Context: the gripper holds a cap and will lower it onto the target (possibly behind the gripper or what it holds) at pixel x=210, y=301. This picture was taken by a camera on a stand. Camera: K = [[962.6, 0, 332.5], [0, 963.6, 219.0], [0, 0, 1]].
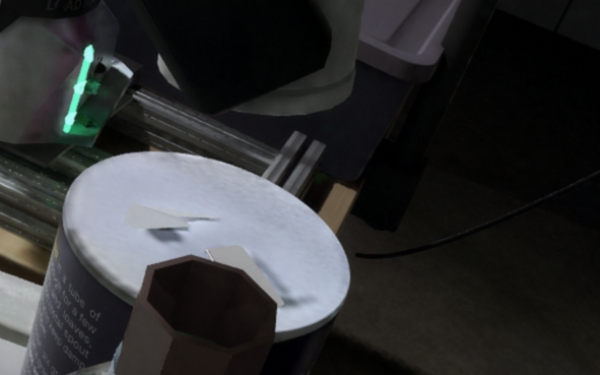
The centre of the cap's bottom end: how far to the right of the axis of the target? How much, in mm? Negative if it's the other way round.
-6.0

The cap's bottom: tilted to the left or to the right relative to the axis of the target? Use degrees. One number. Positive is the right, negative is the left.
12

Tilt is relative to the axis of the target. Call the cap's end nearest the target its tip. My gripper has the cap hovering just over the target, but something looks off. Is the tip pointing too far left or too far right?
Too far right.

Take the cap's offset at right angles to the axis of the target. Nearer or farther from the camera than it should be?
farther

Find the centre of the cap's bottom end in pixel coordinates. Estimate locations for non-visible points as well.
(256, 72)

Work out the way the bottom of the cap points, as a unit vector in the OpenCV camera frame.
[-0.15, 0.84, 0.51]

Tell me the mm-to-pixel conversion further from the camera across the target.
3.5

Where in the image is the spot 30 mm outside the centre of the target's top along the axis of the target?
(266, 156)
